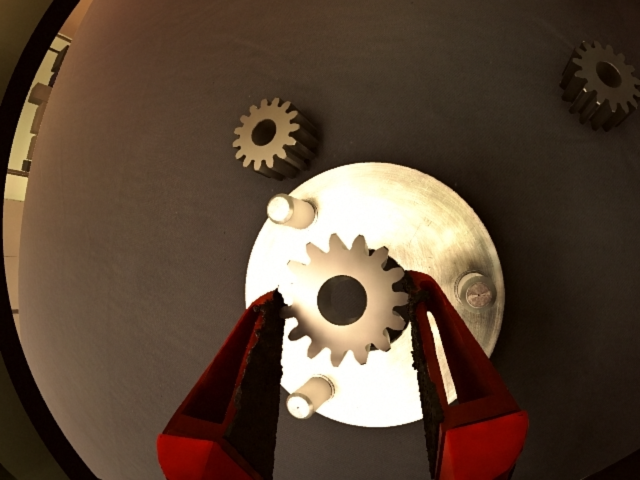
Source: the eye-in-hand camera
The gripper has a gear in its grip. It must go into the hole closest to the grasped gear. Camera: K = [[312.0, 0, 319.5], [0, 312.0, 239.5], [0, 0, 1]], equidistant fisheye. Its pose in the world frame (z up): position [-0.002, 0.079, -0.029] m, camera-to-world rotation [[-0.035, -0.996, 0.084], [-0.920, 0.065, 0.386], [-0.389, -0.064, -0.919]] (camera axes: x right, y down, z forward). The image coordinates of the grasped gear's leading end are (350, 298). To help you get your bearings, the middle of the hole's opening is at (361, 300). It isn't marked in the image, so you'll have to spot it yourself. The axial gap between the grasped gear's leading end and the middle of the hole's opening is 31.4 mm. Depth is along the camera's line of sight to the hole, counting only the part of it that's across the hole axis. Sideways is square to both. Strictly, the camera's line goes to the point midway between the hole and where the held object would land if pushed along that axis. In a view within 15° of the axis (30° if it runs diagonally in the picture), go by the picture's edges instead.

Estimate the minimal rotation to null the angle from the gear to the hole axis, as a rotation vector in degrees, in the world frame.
[-12, -5, 0]

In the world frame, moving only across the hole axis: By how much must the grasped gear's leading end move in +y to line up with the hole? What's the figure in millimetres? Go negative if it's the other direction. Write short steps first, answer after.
Move down in the image ≈ 2.7 mm, along [-0.93, -0.37, 0.00]
Move away from the camera ≈ 5.8 mm, along [-0.37, 0.93, 0.00]
y: 2.7 × -0.37 + 5.8 × 0.93 = 4.4 mm
Answer: 4.4

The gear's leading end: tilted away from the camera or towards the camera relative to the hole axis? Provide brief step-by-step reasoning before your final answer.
If it were straight, the gear would be seen about 19° from end-on
It's seen about 6° from end-on
Its rear end leans 19 - 6 = 13° towards the camera, so its leading end points away from the camera
Answer: away

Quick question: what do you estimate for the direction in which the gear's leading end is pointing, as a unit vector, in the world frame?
[-0.09, 0.20, -0.98]

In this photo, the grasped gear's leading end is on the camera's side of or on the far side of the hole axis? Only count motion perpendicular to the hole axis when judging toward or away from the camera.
camera's side

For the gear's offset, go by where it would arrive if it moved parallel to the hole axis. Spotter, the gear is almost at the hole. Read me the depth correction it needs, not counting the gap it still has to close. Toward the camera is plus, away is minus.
-5.8 mm

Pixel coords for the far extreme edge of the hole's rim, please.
(317, 318)

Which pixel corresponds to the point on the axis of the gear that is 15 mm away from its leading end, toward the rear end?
(345, 299)

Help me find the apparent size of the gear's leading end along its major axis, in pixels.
108

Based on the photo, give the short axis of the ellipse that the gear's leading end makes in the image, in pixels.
107

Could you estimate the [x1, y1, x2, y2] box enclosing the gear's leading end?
[297, 244, 405, 352]

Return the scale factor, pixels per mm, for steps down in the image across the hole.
2.0

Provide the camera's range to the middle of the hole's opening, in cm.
15.3 cm

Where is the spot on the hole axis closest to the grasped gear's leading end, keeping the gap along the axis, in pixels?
(339, 310)

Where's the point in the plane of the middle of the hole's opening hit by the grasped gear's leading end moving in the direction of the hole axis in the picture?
(369, 291)
